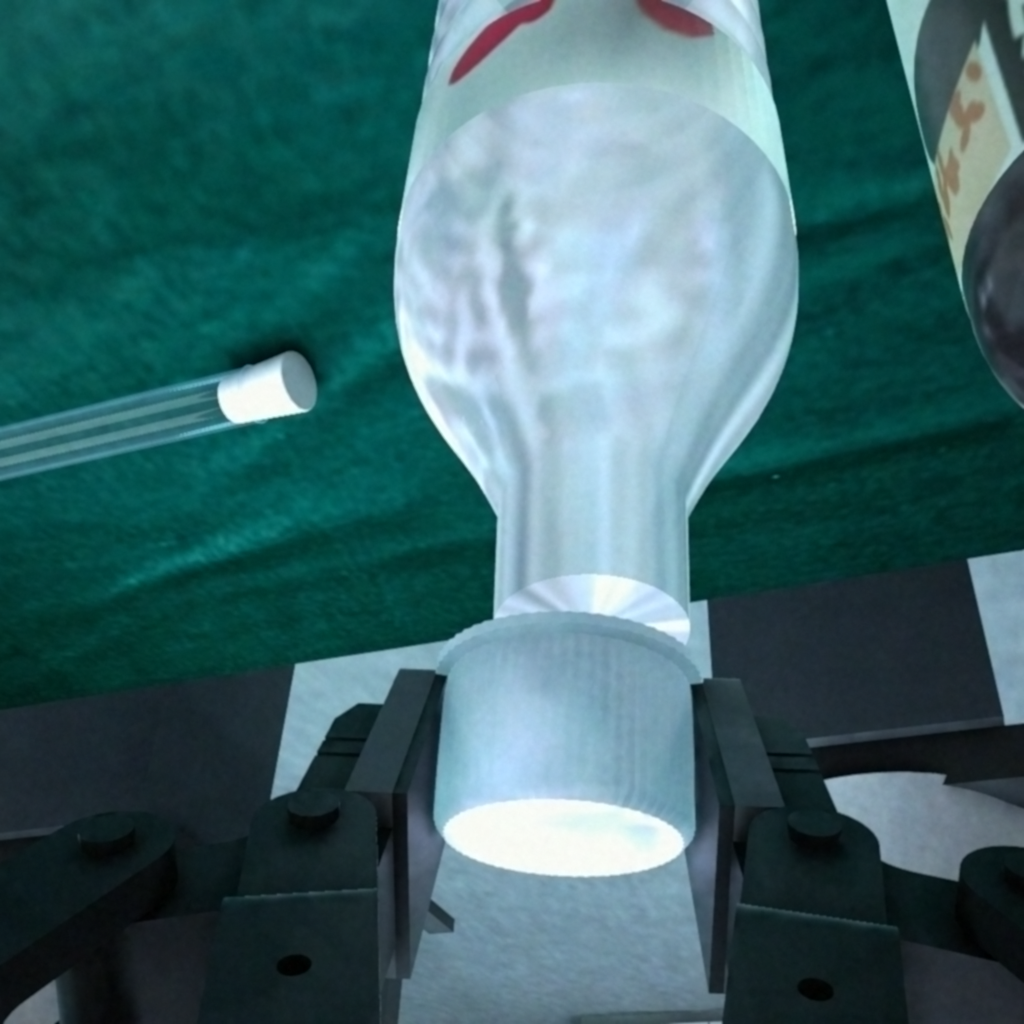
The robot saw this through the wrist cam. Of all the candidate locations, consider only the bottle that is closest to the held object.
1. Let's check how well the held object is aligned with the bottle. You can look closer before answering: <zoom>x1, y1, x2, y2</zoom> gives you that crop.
<zoom>340, 500, 810, 970</zoom>
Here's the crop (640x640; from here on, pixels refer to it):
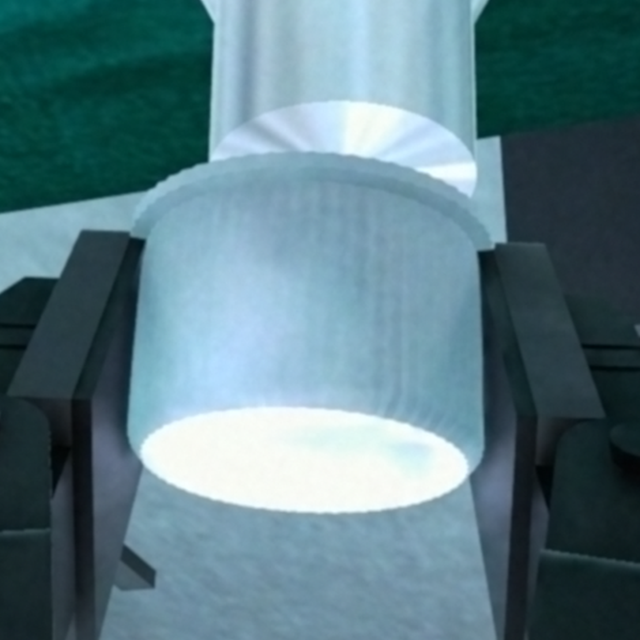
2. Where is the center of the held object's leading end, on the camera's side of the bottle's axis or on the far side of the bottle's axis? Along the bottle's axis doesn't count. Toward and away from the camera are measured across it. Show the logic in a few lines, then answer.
Leading end at (311, 237), bottle at (342, 179)
Gap along the axis ≈ 5.7 mm
Pushed straight on, it lands at (312, 186)
Its miss has a component of 8.0 px away from the camera
Scale that way ≈ 5.37 px/mm
Offset = 8.0 / 5.37 = 1.5 mm
Answer: far side
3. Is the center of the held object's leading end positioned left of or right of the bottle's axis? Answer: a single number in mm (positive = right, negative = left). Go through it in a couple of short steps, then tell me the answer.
Leading end at (311, 237), bottle at (342, 179)
Gap along the axis ≈ 5.7 mm
Pushed straight on, it lands at (312, 186)
Its miss has a component of 29.4 px left
Scale that way ≈ 10.24 px/mm
Offset = 29.4 / 10.24 = 2.9 mm
Answer: -2.9
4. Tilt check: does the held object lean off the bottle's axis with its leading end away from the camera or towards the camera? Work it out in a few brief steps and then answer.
If it were straight, the held object would be seen about 60° from end-on
It's seen about 64° from end-on
Its tail end leans 64 - 60 = 4° away from the camera, so its leading end points towards the camera
Answer: towards
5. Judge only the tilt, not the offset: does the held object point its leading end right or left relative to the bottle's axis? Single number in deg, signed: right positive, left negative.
1
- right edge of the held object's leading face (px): (493, 244)
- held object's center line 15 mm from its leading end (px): (306, 388)
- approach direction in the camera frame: [0.05, -0.79, 0.61]
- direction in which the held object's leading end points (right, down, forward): [0.06, -0.83, 0.55]
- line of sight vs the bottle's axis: 58°
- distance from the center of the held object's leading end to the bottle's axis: 3.2 mm
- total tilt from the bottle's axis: 4°
